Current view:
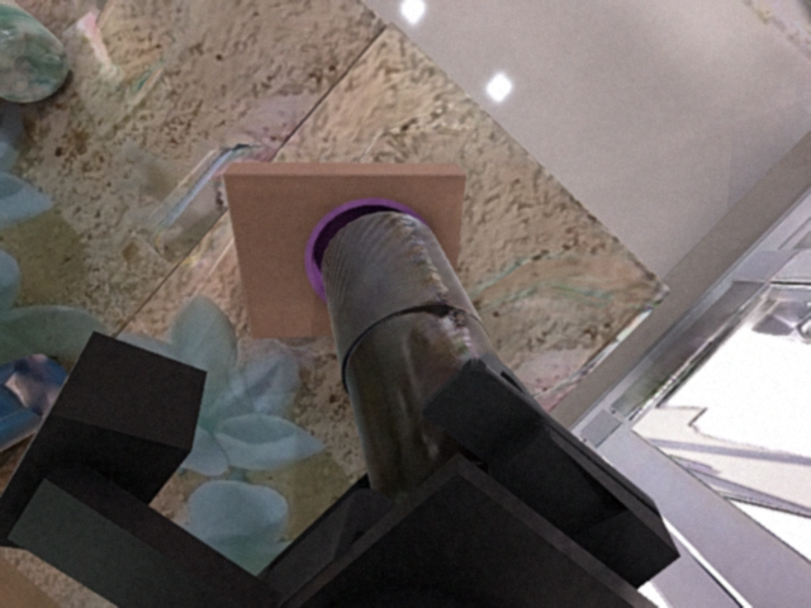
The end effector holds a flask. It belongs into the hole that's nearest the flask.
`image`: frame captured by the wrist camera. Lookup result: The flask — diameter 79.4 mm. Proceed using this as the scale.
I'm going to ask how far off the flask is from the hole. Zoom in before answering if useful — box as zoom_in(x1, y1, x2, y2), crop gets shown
zoom_in(170, 100, 610, 540)
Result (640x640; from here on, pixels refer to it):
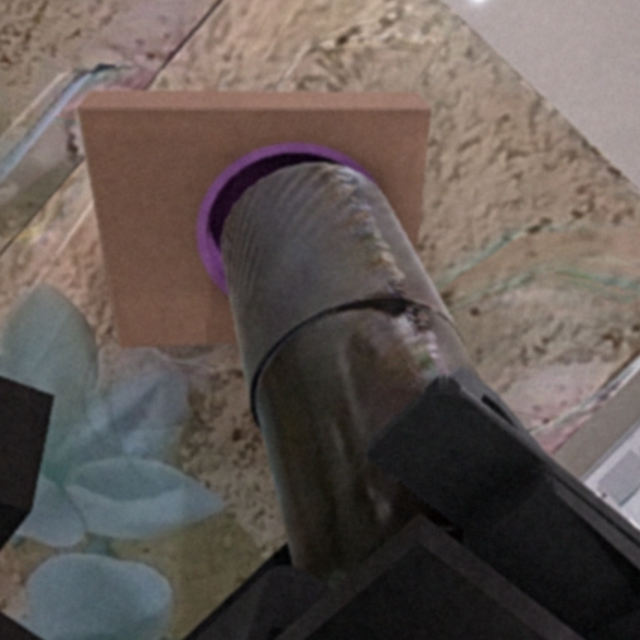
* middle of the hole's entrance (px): x=295, y=236
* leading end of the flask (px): x=309, y=242
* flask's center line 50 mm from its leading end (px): x=333, y=309
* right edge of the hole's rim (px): x=381, y=224
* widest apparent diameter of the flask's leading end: 176 px
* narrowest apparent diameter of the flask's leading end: 145 px
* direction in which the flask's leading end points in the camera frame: [-0.23, -0.59, 0.77]
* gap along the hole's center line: 7.9 mm
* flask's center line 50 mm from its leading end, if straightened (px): x=319, y=300

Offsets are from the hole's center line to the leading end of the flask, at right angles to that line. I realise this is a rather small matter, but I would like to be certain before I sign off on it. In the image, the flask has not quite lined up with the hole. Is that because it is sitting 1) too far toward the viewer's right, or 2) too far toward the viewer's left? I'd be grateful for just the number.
1

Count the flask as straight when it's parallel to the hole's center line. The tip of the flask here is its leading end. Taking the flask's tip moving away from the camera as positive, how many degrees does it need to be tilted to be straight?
7°
